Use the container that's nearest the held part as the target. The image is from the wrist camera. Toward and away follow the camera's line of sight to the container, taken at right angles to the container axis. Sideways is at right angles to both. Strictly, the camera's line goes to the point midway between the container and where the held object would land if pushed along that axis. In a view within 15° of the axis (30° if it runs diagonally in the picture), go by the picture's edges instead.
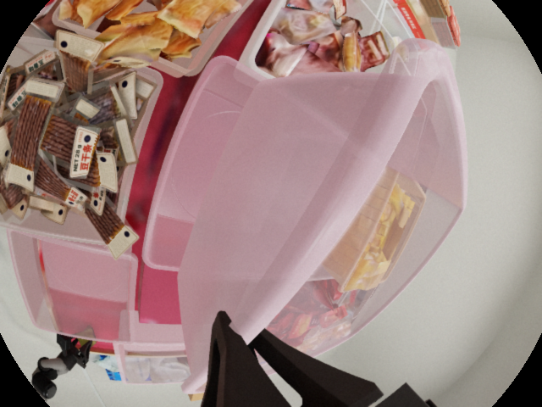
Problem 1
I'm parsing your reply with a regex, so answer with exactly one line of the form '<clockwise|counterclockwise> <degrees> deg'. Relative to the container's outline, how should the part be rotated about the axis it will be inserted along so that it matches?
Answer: clockwise 3 deg
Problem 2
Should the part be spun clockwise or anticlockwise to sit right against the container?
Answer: clockwise
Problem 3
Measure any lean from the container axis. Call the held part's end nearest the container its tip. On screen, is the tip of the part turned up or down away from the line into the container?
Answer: up
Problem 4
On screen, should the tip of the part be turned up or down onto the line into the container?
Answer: down
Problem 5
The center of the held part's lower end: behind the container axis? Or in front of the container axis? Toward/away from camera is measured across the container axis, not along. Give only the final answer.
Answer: Behind
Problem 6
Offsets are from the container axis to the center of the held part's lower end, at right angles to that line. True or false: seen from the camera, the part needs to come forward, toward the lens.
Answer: True
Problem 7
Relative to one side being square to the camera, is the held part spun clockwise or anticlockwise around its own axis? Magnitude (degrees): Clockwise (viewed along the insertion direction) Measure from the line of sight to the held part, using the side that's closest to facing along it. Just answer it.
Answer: Anticlockwise, 27°
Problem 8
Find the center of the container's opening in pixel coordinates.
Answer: (264, 195)
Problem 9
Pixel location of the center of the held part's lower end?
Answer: (297, 218)
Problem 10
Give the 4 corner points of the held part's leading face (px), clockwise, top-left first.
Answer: (260, 75), (387, 167), (309, 277), (176, 279)
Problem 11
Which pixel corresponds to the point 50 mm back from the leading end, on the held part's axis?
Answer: (318, 243)
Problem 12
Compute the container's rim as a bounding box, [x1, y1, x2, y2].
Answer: [146, 59, 351, 273]
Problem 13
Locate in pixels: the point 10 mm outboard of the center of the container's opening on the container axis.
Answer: (268, 197)
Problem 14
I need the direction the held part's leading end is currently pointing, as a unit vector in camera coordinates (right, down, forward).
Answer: [-0.41, -0.54, 0.73]
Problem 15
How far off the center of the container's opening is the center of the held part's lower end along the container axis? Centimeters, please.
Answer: Unclear from this far: about 4.10 to 7.30 cm. A closer look would settle it.
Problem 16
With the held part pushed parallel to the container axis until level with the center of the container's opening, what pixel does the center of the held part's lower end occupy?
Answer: (273, 201)
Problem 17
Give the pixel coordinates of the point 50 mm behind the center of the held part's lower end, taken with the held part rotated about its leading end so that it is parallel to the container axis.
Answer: (322, 236)
